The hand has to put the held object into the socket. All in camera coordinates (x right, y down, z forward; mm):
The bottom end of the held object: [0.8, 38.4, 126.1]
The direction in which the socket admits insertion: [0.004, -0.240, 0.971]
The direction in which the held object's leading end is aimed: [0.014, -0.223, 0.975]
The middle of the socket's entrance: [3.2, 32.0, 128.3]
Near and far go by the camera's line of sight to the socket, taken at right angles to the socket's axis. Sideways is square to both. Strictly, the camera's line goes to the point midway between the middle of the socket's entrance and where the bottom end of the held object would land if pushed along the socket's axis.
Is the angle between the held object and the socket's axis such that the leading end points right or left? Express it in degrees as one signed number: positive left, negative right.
-1
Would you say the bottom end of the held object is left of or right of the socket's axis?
Left
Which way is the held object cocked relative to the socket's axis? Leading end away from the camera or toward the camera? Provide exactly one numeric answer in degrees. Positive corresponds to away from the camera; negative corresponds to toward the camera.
+1
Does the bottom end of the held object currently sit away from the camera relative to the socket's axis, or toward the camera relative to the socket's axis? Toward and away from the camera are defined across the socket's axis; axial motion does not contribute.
Away
